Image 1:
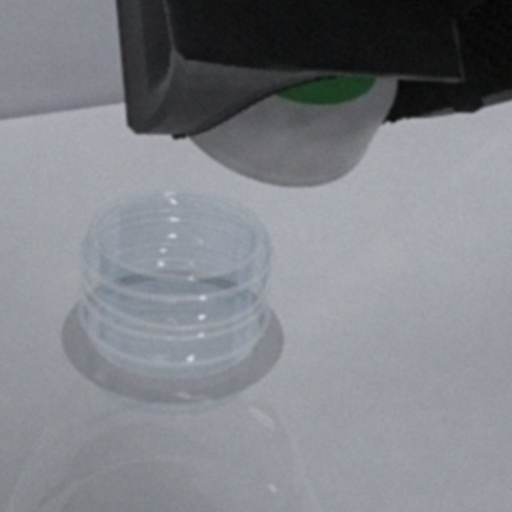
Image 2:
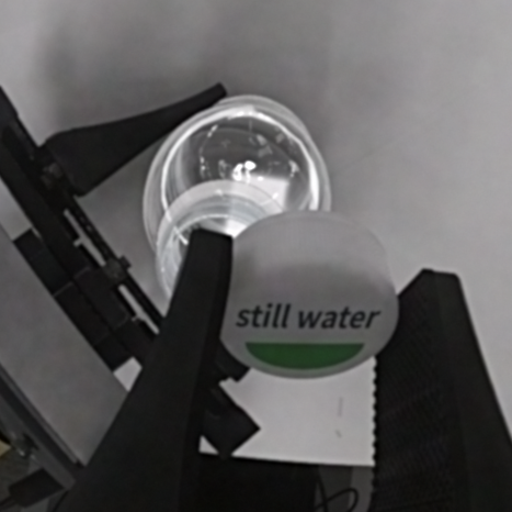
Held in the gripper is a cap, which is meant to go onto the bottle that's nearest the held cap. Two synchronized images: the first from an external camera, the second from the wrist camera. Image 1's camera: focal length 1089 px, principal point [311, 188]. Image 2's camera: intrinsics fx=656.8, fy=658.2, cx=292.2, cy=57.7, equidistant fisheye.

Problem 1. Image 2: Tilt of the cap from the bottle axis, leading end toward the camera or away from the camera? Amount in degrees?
Toward, 25°
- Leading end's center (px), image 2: [304, 277]
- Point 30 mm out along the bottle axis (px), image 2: [204, 324]
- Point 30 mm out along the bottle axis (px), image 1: [188, 26]
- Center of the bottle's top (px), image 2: [219, 270]

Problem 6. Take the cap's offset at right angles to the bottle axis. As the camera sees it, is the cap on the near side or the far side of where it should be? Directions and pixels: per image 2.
the near side
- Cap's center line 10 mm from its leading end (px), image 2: [307, 316]
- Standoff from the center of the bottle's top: 14.8 mm
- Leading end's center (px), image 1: [269, 103]
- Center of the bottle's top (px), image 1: [178, 229]
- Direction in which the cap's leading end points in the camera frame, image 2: [-0.04, -0.40, 0.92]

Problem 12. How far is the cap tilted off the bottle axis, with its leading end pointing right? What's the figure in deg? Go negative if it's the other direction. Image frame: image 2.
-2
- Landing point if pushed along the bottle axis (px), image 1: [261, 193]
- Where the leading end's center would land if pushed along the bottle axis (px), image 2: [300, 256]
